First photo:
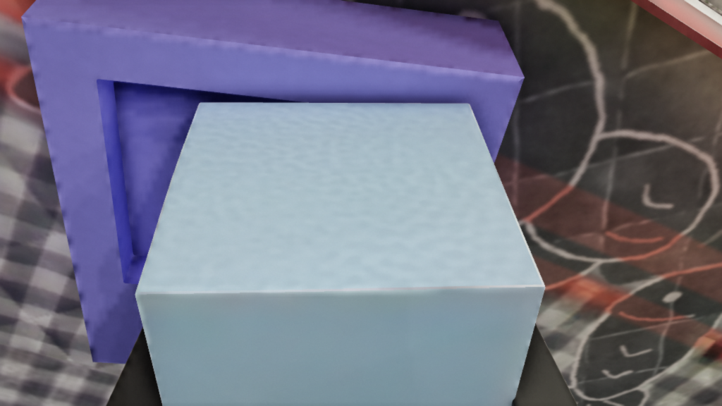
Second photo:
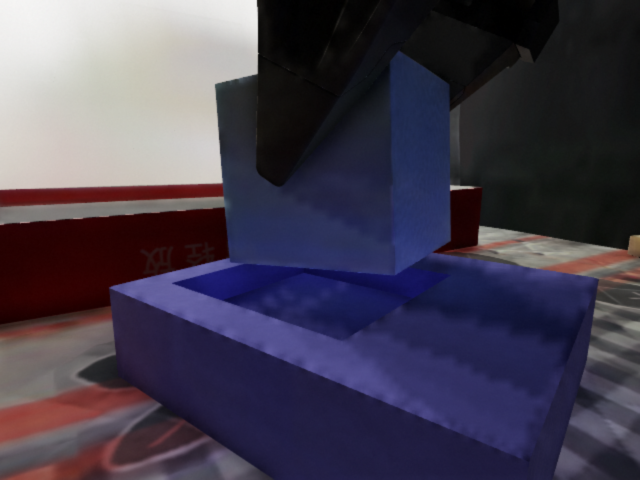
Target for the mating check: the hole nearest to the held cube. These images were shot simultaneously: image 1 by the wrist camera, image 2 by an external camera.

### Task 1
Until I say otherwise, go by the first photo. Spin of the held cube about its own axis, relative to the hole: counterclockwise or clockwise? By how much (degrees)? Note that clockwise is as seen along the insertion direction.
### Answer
Counterclockwise, 7°
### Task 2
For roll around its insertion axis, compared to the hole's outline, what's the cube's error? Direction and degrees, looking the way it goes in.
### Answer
Counterclockwise 7°
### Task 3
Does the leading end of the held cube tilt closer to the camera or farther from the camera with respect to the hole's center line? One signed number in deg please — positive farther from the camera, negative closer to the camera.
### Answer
+5
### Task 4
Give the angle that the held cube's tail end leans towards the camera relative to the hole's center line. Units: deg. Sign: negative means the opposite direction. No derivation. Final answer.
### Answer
+5
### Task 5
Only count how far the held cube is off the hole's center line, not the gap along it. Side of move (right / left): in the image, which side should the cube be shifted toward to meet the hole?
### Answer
Left
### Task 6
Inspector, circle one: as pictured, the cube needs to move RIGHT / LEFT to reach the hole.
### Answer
Left
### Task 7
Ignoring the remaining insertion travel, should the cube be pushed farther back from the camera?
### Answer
Yes.
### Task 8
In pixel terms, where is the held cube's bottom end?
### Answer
[335, 212]
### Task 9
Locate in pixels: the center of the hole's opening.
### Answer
[242, 206]
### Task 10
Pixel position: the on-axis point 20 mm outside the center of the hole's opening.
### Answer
[232, 263]
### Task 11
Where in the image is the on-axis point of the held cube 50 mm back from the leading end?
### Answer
[340, 377]
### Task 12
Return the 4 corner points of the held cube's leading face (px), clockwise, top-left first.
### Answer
[198, 101], [470, 102], [442, 299], [225, 303]
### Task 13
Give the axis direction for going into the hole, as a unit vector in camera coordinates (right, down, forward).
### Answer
[-0.03, -0.65, 0.76]
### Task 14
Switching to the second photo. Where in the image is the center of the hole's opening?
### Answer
[316, 279]
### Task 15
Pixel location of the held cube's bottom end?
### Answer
[346, 251]
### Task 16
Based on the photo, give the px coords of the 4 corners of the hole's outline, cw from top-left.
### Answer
[170, 283], [303, 248], [451, 275], [342, 341]
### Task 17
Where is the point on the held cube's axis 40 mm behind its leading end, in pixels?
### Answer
[341, 140]
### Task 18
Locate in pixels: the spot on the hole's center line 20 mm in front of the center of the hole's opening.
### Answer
[316, 216]
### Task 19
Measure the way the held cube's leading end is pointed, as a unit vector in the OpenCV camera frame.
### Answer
[0.05, 0.99, 0.14]
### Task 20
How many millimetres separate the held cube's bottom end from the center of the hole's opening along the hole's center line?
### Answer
4.1 mm
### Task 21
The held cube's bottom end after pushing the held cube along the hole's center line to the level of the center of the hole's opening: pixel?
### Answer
[346, 262]
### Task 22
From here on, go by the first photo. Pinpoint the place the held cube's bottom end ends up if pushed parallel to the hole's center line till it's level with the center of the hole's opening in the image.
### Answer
[335, 202]
